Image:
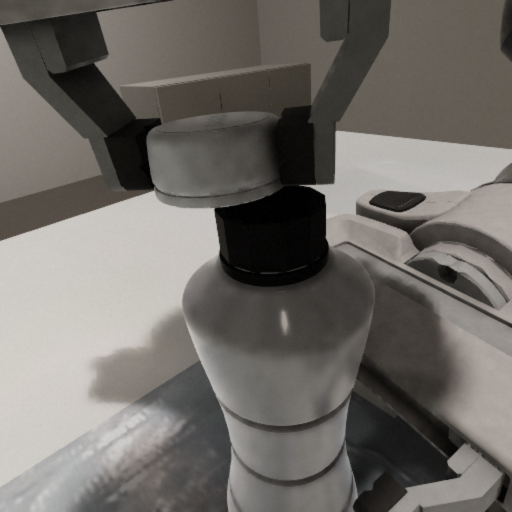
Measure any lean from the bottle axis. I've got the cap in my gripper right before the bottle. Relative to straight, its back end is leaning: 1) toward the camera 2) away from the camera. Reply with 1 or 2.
2
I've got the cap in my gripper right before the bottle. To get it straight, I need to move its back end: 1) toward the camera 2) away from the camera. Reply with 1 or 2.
1
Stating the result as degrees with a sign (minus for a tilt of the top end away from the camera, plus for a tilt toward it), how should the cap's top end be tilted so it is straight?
+2°
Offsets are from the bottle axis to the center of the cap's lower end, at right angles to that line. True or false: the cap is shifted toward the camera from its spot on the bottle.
False
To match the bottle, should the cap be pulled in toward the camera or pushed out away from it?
Pulled in
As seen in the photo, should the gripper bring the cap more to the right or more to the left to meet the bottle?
It should bring it more to the right.
